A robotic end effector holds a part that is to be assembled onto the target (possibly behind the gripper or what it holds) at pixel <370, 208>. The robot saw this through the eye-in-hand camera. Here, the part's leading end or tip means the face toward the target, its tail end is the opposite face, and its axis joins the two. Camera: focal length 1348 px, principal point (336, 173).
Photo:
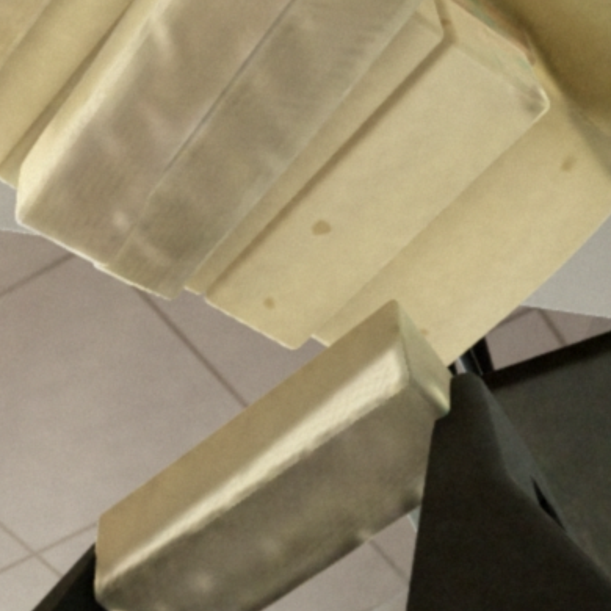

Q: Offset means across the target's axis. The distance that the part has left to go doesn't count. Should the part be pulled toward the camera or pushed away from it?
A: pulled

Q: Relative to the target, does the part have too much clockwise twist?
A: Yes.

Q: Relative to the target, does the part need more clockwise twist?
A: No.

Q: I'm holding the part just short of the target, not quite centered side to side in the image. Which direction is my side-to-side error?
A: Leftward.

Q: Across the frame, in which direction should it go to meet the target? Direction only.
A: right
